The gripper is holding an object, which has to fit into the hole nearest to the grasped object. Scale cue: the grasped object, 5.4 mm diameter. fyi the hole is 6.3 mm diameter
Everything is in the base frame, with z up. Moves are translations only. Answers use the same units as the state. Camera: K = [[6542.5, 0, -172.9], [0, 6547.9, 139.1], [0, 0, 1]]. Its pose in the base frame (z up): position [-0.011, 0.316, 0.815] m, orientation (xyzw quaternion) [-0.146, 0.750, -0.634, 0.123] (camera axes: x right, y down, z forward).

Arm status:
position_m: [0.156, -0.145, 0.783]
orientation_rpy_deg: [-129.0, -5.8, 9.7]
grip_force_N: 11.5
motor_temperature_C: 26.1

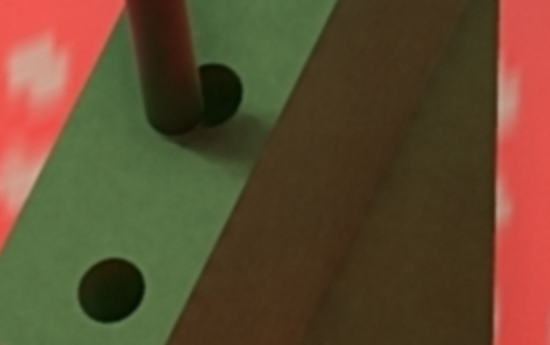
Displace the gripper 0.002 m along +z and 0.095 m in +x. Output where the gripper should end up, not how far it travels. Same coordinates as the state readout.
[0.251, -0.145, 0.785]
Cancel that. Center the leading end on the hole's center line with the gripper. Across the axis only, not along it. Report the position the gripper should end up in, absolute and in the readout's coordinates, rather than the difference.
[0.153, -0.146, 0.785]
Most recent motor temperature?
26.1 C
